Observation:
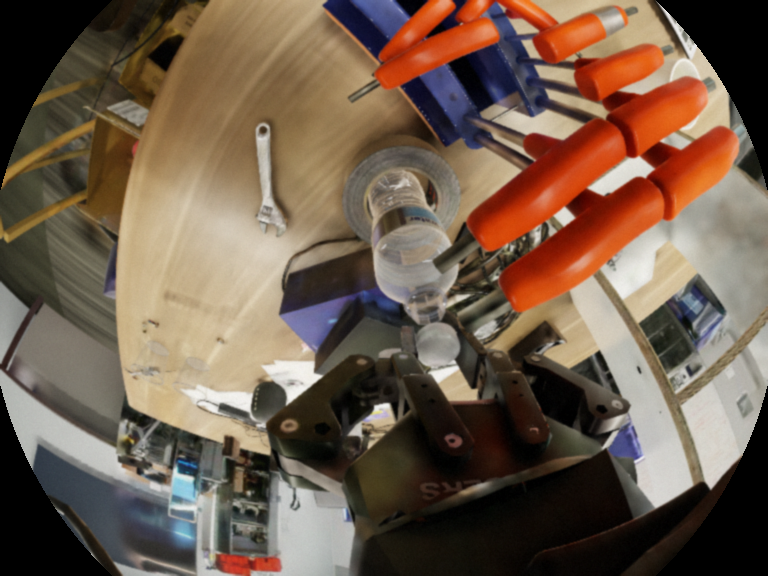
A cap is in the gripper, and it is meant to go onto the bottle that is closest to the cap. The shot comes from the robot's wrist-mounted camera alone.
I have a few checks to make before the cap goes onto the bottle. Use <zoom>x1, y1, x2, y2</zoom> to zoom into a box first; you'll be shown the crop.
<zoom>400, 280, 500, 380</zoom>
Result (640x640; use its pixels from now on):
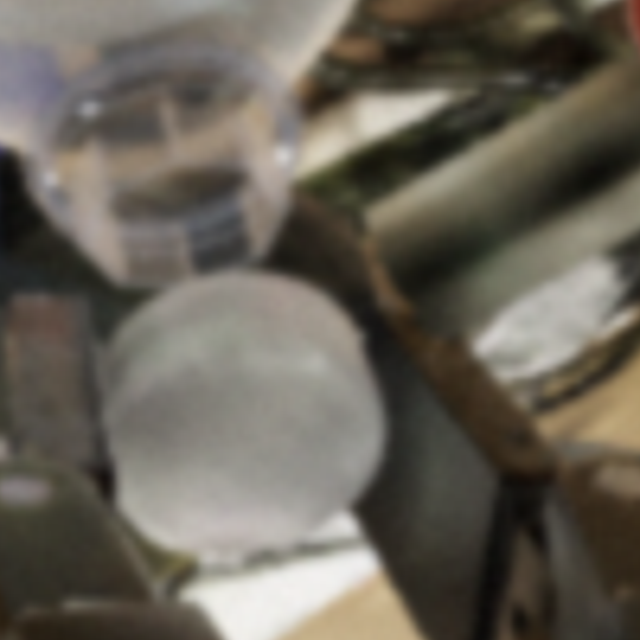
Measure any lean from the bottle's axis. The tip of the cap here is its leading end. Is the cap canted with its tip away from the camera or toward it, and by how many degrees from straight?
Tip away from the camera, 16°
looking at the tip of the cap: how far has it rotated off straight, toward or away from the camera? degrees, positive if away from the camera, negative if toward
+16°
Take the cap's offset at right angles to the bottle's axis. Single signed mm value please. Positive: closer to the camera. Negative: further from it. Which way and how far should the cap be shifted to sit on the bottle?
2.8
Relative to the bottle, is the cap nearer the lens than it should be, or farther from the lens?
Farther
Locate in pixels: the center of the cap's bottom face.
(227, 384)
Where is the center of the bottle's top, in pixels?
(184, 225)
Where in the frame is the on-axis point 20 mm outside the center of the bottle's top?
(222, 390)
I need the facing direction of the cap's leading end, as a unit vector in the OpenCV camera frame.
[0.00, -0.49, 0.87]
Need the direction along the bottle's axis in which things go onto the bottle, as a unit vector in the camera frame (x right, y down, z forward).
[-0.07, -0.70, 0.71]
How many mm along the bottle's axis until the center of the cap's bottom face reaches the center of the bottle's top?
17.7 mm
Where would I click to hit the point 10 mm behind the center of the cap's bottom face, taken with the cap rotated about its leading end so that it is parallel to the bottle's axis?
(247, 474)
